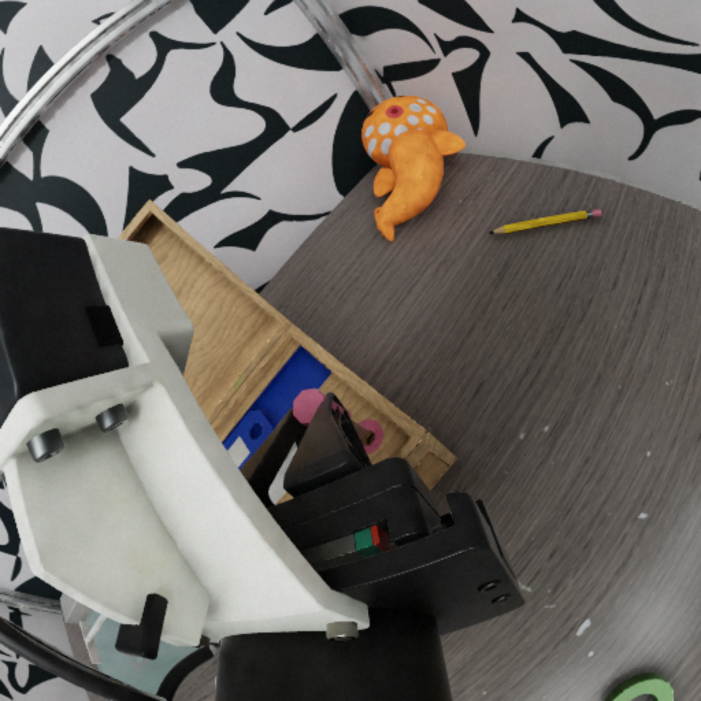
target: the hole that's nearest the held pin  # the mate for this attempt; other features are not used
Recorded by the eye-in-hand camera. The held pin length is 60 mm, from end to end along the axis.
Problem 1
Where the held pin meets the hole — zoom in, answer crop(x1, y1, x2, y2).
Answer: crop(310, 360, 450, 500)
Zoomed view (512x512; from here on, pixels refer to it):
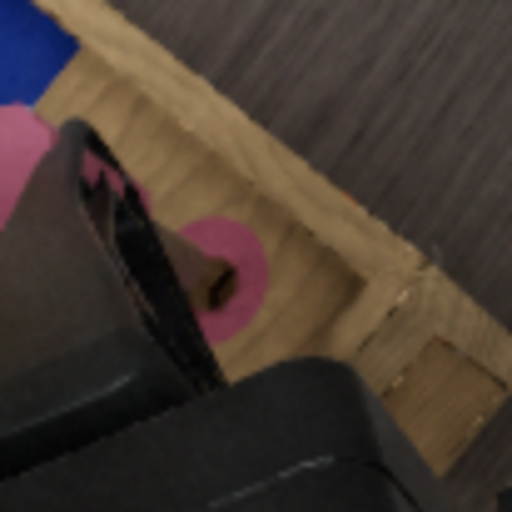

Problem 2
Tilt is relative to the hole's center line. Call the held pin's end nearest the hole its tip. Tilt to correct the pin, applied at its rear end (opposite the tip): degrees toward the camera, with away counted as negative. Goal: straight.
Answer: -6°

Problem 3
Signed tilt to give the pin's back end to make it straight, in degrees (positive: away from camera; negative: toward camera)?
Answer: +6°

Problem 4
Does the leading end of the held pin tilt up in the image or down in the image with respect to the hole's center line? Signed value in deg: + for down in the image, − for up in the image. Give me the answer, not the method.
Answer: -1

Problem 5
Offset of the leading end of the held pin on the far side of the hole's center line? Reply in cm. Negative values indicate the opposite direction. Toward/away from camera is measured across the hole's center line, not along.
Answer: -0.28

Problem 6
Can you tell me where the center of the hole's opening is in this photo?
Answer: [207, 280]

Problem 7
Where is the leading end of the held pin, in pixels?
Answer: [191, 269]

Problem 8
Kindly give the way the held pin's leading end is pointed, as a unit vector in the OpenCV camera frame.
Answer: [0.40, 0.40, 0.82]

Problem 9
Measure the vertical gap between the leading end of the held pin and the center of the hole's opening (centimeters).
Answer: 1.08

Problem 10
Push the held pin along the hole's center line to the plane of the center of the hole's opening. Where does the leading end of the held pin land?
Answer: [220, 287]

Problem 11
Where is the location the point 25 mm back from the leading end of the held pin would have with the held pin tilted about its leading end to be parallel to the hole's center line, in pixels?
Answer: [110, 222]
